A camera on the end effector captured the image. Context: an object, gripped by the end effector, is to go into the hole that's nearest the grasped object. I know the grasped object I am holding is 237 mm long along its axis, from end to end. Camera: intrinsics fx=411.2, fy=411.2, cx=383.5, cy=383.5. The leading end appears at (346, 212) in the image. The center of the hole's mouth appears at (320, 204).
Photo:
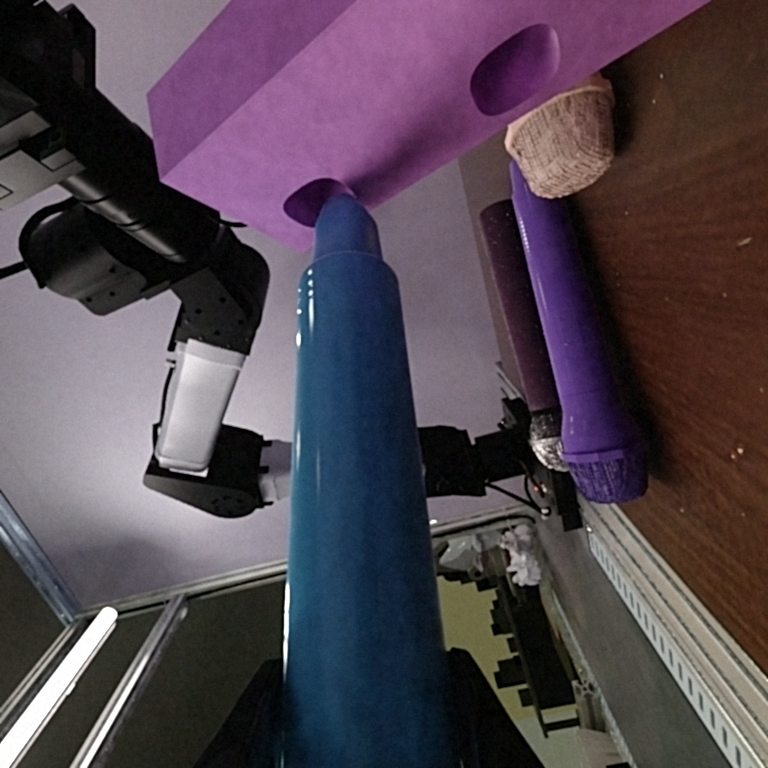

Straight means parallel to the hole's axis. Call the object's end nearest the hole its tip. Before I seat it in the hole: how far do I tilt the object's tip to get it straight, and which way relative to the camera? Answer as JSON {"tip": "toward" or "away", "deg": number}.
{"tip": "toward", "deg": 17}
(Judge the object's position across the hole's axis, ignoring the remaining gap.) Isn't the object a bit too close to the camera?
No
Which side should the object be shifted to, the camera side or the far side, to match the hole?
The camera side, 2.6 mm.
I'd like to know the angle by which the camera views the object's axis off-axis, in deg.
39 degrees
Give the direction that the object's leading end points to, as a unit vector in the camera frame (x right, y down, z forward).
[-0.07, -0.88, 0.47]
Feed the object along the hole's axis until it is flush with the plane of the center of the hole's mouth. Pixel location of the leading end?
(343, 203)
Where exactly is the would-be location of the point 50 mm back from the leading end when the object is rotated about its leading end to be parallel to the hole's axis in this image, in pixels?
(379, 338)
